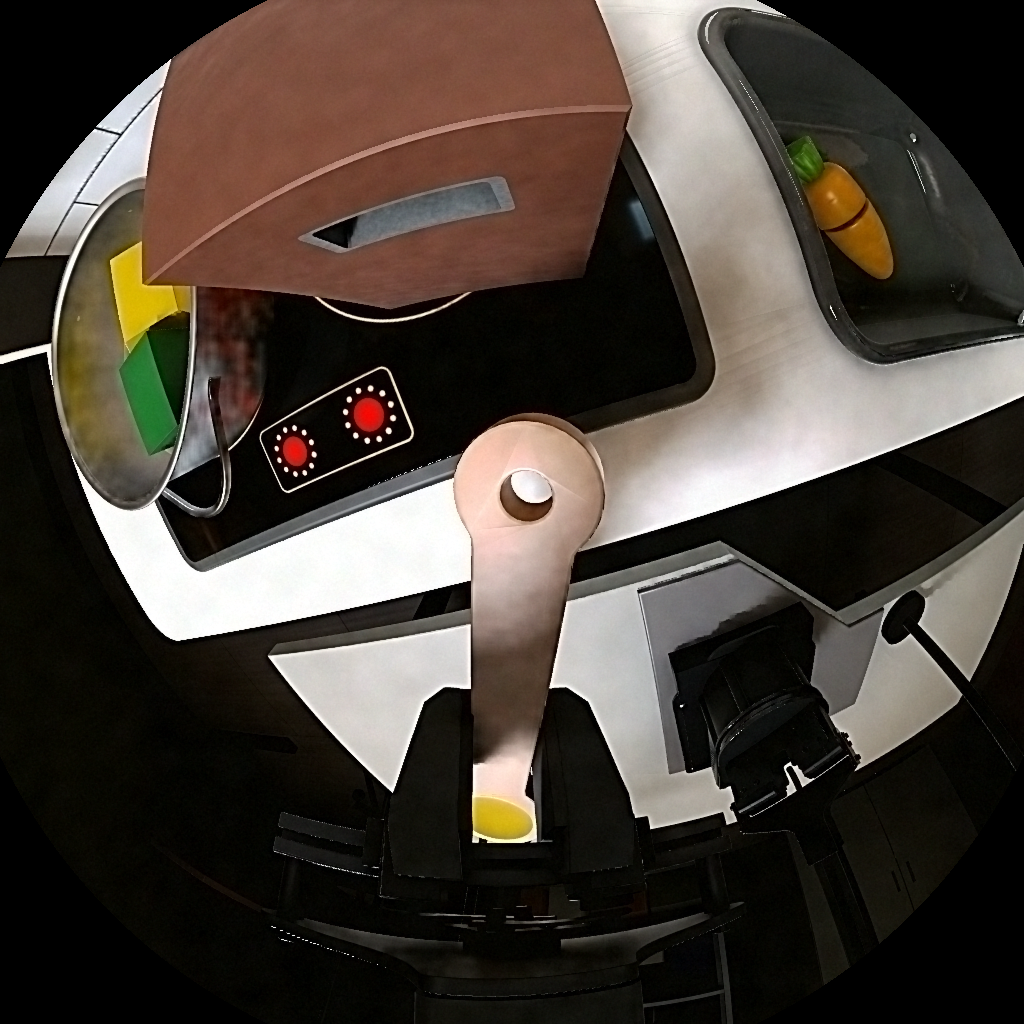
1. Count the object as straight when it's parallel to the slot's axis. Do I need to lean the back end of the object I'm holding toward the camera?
Yes.

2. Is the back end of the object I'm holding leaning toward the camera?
No.

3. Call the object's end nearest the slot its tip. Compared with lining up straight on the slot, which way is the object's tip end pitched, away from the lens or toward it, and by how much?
Toward the lens, 2.0°

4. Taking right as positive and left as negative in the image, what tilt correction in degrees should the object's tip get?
-10.7°

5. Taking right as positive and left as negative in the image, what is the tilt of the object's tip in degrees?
10.7°

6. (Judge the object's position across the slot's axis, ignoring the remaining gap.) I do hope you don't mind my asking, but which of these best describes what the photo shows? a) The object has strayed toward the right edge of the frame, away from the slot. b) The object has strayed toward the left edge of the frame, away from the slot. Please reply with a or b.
a

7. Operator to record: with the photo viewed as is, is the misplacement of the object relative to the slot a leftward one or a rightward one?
Rightward

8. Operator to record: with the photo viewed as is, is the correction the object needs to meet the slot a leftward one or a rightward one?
Leftward
